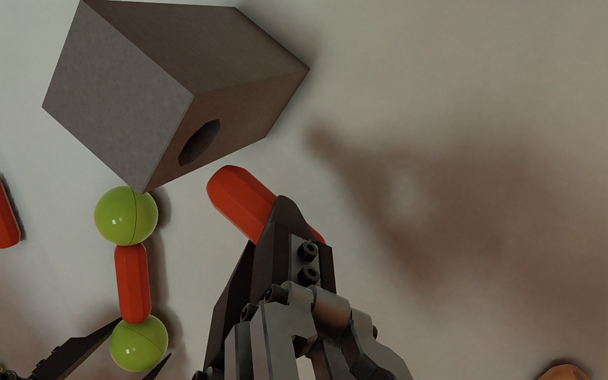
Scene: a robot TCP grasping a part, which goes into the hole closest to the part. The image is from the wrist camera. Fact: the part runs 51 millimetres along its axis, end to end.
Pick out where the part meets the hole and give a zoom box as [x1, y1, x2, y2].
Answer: [130, 120, 270, 260]
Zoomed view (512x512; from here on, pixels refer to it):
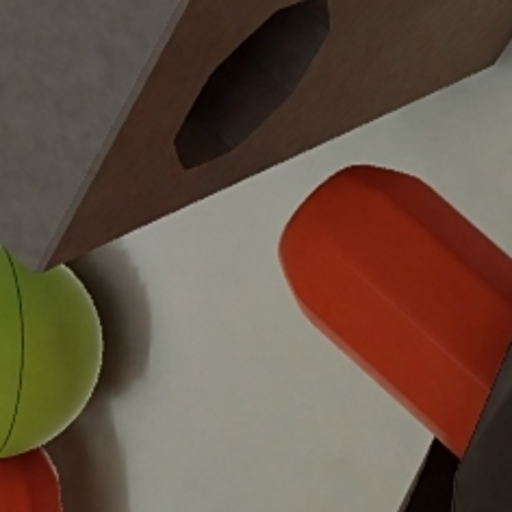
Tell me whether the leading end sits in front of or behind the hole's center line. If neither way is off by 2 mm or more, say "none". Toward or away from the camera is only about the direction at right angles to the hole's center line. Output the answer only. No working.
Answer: behind
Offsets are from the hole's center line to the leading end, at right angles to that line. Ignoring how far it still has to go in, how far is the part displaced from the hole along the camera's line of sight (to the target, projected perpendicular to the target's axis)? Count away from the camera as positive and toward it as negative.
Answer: +7 mm
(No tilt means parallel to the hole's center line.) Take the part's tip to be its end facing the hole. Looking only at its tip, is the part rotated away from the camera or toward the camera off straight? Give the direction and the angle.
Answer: Away from the camera, 3.7°
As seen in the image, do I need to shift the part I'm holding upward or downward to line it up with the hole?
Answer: upward
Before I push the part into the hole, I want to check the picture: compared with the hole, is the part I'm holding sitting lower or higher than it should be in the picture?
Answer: lower
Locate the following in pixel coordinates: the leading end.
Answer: [319, 209]
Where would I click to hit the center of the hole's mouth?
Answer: [254, 83]
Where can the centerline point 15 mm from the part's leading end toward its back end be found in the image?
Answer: [425, 304]
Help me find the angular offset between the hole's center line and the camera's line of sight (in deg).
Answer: 71.3
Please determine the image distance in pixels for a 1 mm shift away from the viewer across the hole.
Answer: 3.3
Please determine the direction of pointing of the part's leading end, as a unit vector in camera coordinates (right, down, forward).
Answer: [-0.75, -0.64, 0.17]
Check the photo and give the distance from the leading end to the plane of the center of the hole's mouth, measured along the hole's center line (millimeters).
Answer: 12
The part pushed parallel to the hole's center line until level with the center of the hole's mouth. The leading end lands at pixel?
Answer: [237, 137]
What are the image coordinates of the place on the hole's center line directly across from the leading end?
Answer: [340, 157]
